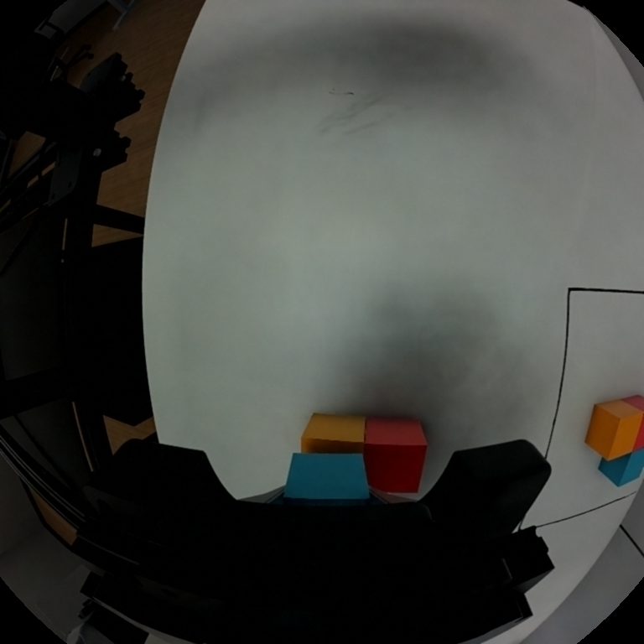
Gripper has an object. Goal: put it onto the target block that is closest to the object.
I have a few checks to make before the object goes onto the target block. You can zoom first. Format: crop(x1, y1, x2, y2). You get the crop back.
crop(270, 410, 390, 530)
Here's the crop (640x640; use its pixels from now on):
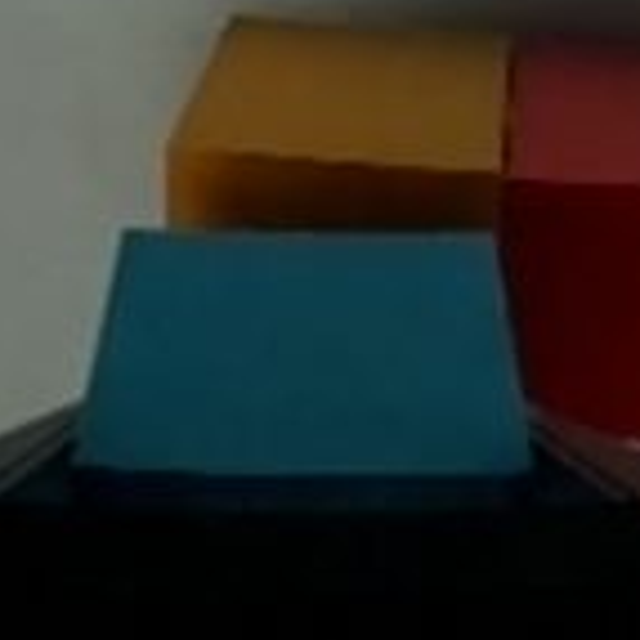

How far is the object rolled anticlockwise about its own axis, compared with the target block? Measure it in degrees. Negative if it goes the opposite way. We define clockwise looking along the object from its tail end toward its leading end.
1

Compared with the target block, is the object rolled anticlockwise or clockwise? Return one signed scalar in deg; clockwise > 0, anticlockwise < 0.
-1

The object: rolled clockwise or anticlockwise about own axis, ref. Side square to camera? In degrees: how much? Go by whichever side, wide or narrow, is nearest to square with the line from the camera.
0°

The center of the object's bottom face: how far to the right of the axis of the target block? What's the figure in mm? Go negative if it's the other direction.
0.0

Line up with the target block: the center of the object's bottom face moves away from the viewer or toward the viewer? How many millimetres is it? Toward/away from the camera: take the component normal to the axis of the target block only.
0.2 mm away

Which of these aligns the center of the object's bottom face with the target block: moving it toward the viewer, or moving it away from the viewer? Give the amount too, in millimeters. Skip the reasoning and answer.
0.2 mm away

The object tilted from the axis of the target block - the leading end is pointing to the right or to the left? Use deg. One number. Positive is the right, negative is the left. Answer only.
-8
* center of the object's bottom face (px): (304, 372)
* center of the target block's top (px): (324, 295)
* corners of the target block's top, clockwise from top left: (162, 140), (502, 171), (476, 431), (165, 398)
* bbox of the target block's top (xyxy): [162, 140, 502, 431]
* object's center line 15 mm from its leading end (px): (302, 456)
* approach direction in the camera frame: [0.17, -0.09, 0.98]
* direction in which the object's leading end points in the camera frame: [0.03, -0.12, 0.99]

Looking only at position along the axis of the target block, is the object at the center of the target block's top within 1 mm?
no
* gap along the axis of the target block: 16.6 mm
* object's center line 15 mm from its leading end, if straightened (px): (282, 453)
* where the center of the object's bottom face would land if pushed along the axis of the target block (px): (325, 294)
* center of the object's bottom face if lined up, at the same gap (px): (303, 373)
